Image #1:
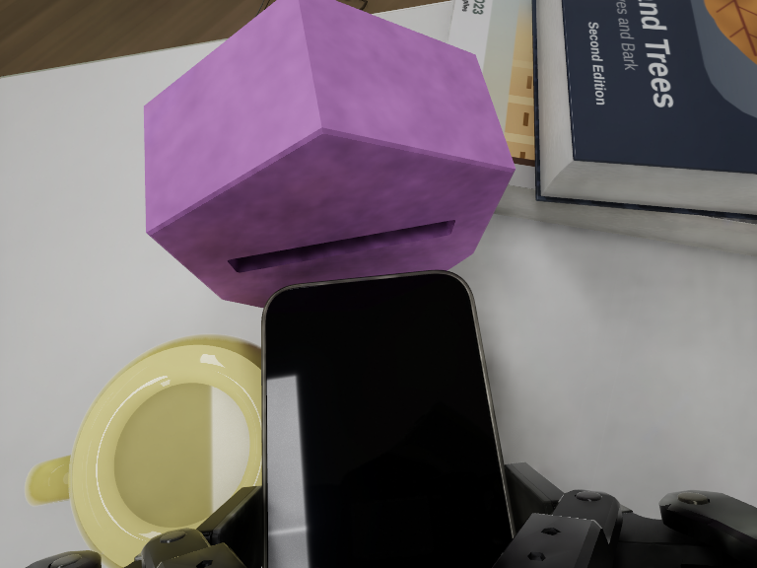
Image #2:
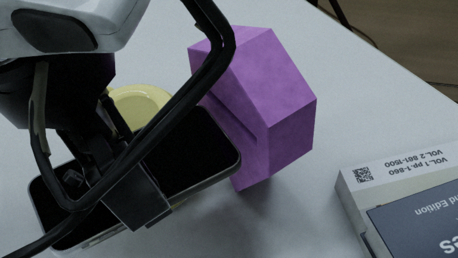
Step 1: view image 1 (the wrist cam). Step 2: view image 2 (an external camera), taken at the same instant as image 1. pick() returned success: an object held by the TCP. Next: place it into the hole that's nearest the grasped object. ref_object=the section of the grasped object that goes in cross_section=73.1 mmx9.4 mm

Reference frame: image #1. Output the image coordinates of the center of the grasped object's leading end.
(365,280)
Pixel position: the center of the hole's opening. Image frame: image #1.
(344,246)
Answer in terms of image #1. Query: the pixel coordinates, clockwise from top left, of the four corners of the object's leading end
(278,284), (450,267), (447,276), (285,292)
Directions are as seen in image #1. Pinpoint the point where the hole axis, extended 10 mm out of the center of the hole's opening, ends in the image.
(349,274)
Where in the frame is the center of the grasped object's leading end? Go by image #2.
(223,132)
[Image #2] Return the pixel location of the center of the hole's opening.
(227,112)
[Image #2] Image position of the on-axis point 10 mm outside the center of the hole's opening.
(216,118)
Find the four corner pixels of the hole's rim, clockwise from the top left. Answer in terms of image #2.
(199,79), (256,137), (257,147), (200,89)
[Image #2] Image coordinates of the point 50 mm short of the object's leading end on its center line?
(165,160)
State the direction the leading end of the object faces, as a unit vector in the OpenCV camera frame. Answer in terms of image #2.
[0.87, -0.42, 0.28]
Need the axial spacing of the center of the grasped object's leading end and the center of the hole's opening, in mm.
8.4 mm
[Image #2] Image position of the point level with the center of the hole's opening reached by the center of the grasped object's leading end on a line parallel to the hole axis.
(232,126)
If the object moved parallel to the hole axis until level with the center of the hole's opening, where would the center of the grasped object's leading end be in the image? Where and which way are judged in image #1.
(361,259)
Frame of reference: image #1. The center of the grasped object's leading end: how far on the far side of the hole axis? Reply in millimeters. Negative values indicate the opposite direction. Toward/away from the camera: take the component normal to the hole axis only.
13.0
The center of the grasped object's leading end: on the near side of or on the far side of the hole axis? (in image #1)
far side
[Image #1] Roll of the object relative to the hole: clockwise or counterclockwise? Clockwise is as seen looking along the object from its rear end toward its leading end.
counterclockwise
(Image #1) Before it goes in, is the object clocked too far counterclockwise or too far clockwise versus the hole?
counterclockwise
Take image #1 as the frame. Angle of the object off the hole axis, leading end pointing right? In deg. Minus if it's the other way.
6
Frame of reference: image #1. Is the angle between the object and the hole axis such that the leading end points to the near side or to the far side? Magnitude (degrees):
0 deg
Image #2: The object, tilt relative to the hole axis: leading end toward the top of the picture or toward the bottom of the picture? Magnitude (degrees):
down, 5 deg
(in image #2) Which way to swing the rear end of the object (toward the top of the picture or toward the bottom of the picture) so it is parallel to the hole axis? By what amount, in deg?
down, 5 deg
